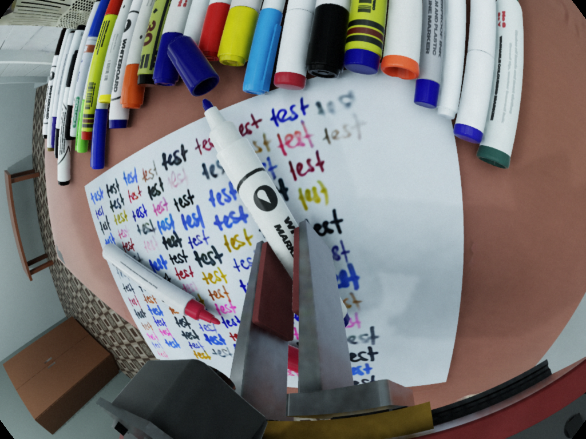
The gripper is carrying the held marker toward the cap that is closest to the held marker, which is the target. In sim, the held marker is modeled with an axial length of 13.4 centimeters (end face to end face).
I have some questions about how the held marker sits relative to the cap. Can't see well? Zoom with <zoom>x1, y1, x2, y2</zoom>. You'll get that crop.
<zoom>160, 60, 270, 170</zoom>
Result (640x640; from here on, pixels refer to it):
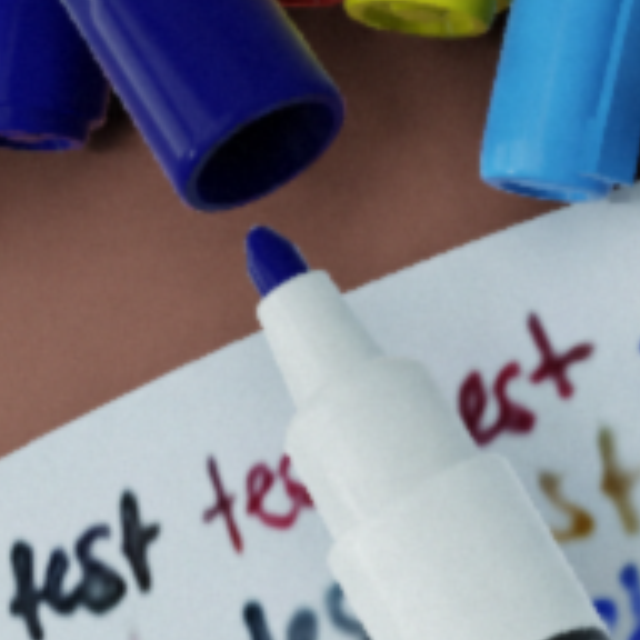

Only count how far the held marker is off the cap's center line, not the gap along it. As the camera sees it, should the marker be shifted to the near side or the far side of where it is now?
the far side

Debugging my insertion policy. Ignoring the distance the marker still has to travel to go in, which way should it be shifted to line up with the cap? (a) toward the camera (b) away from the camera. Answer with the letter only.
b

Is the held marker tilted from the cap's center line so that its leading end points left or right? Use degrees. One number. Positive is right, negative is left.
+2.5

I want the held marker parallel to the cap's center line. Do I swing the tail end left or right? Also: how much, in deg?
Right, 2.5°

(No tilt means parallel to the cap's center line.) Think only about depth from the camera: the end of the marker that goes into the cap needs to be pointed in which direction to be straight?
Away from the camera

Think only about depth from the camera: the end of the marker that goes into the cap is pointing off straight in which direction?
Toward the camera

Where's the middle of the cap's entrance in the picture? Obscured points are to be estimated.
(265, 154)

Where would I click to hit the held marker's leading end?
(253, 225)

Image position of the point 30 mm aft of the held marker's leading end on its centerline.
(433, 539)

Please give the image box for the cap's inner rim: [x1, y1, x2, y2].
[196, 101, 334, 204]

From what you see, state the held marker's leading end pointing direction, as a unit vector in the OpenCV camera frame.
[-0.49, -0.84, -0.23]

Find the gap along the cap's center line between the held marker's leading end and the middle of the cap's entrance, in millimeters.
9.3 mm

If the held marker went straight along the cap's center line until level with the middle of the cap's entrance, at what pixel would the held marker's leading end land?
(200, 142)

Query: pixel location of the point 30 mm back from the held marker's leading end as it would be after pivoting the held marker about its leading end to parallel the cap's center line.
(446, 528)
